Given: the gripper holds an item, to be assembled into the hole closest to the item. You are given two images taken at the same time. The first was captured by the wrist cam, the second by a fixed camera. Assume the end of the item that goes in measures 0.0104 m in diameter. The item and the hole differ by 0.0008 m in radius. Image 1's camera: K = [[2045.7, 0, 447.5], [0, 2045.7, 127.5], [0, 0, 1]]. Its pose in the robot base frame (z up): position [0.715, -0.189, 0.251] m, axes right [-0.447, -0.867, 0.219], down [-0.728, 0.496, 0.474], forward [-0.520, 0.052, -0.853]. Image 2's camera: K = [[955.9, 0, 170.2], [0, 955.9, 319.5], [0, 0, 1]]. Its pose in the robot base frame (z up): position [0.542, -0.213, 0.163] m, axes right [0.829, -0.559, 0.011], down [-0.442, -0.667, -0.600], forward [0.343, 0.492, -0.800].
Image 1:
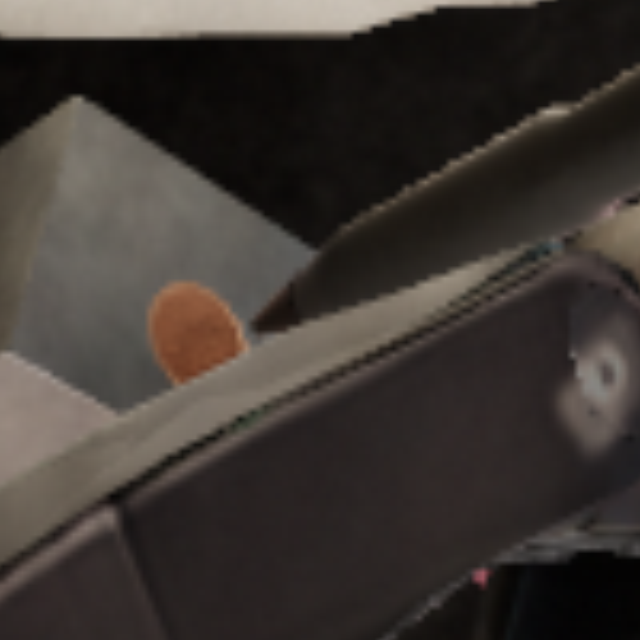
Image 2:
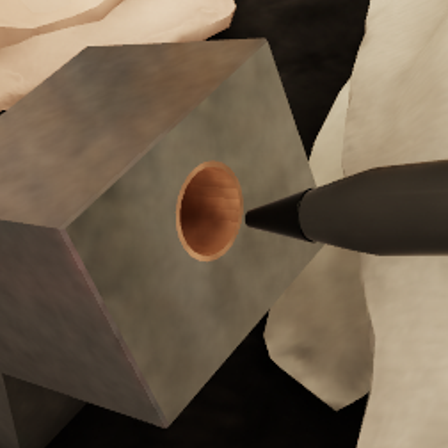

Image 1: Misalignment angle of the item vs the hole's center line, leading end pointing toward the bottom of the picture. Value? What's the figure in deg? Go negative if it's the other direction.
-0.9

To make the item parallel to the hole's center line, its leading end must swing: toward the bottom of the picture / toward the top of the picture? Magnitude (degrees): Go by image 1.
down, 0.9 deg

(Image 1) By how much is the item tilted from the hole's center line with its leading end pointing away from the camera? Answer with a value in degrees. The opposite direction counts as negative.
+7.7

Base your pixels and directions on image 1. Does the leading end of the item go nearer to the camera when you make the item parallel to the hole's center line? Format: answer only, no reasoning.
yes
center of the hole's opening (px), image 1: (198,340)
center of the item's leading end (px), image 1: (259,327)
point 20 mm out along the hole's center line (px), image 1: (323,271)
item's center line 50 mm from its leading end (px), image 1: (584,160)
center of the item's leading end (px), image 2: (249,219)
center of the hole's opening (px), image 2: (210,211)
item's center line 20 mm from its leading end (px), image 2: (386,211)
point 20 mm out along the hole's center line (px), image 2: (334,226)
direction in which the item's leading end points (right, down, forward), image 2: [-0.71, -0.03, 0.70]
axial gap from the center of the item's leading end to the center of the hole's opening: 8.4 mm
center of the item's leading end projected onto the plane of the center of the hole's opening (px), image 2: (201,213)
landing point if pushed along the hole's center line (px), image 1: (208,354)

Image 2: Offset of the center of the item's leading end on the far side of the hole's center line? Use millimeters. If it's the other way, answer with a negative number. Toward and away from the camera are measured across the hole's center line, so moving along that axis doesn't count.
-1.8

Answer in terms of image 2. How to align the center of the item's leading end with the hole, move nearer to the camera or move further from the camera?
further
